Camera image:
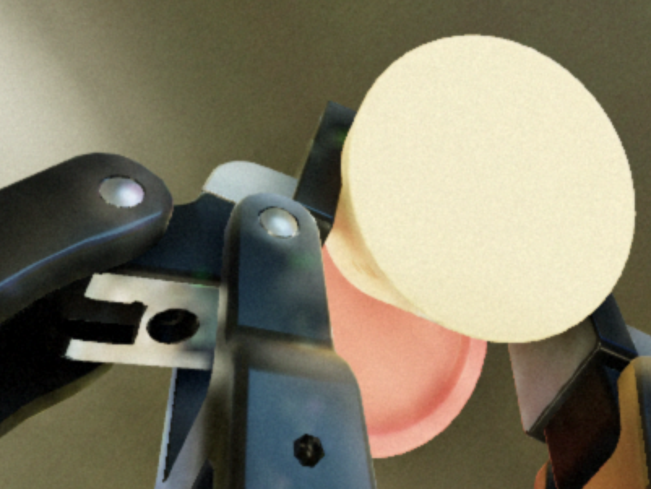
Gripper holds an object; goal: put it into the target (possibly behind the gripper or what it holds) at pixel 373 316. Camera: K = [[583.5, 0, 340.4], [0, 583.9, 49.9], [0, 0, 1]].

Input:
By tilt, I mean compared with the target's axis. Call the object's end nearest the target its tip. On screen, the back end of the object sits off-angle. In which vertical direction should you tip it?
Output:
Down
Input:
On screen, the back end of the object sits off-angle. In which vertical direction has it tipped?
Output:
Up
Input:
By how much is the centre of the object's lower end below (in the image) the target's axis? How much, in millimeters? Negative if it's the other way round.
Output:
-21
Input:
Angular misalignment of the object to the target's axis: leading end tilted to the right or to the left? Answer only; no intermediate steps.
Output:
left
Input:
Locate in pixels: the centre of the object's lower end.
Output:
(399,215)
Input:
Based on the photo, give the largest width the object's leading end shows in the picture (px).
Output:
169 px
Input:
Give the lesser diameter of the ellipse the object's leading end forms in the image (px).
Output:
154 px
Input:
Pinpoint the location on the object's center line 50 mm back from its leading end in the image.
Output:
(491,176)
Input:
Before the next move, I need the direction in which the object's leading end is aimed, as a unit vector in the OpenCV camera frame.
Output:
[-0.19, 0.38, 0.91]
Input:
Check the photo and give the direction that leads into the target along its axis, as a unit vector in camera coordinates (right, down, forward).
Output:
[-0.16, 0.34, 0.93]
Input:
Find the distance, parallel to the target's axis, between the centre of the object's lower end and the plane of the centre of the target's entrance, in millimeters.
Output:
Hard to tell from nearly end-on: probably 0 to 10 mm. A side view would settle it.
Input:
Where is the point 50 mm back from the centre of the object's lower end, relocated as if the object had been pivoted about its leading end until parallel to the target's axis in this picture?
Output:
(483,191)
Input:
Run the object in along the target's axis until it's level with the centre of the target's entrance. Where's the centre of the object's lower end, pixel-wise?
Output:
(396,216)
